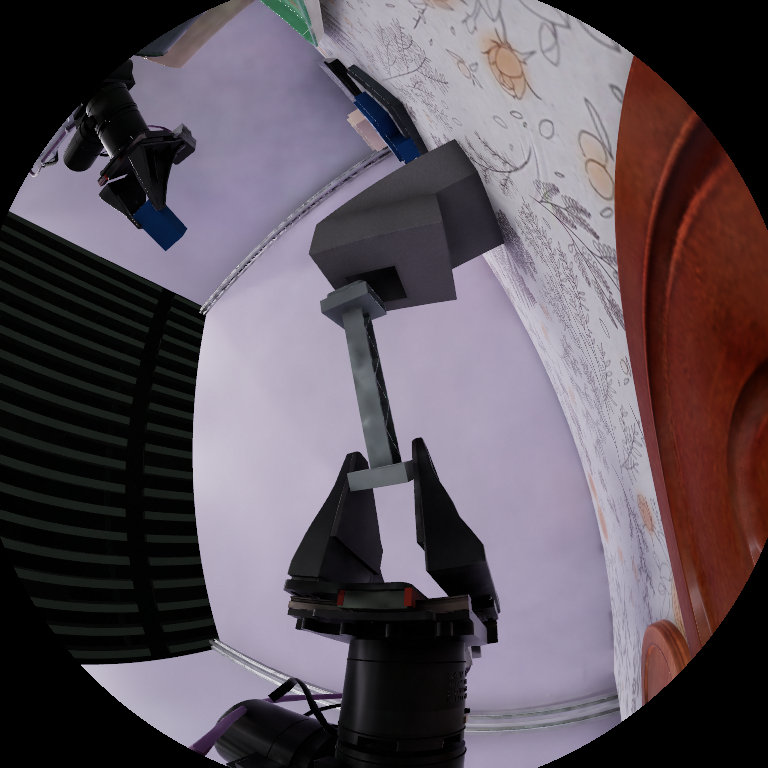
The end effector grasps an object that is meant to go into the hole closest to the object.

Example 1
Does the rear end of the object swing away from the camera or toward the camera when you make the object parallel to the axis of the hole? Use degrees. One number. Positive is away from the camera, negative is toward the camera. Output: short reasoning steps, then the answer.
If it were straight, the object would be seen about 51° from end-on
It's seen about 56° from end-on
Its rear end leans 56 - 51 = 5° away from the camera, so its leading end points toward the camera
Answer: -5
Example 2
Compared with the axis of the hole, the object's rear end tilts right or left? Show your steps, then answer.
Leading end at (352, 295)
50 mm back along its center line: (365, 365)
If it were straight, that would be at (347, 363)
The difference has a component of 17.8 px right
At about 1.72 px/mm, that's 17.8 / 1.72 = 10.3 mm
Its rear end leans asin(10.3 / 50) = 12° that way, so its leading end points left
Answer: Right
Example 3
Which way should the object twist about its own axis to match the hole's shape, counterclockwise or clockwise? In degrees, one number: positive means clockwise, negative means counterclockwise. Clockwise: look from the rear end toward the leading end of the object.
4
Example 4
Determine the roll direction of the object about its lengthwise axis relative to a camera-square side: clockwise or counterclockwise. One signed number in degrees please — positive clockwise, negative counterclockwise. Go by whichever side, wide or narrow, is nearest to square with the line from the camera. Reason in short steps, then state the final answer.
Across its leading end, its midline runs from (334, 303) to (370, 288)
Square to the camera, that would run from (332, 299) to (372, 292)
So it's rolled about 21° counterclockwise
Answer: -21
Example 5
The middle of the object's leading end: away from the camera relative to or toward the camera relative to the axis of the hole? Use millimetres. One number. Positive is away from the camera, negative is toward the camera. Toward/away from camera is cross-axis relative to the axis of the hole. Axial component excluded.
-0.9
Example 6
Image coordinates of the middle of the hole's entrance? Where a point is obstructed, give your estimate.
(377, 287)
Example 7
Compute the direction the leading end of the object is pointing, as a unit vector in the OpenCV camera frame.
[-0.20, -0.94, 0.27]
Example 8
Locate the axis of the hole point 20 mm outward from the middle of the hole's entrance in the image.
(377, 310)
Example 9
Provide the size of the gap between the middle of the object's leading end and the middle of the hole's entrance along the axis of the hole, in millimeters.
9.1 mm
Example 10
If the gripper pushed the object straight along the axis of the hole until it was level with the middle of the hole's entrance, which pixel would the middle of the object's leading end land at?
(353, 285)
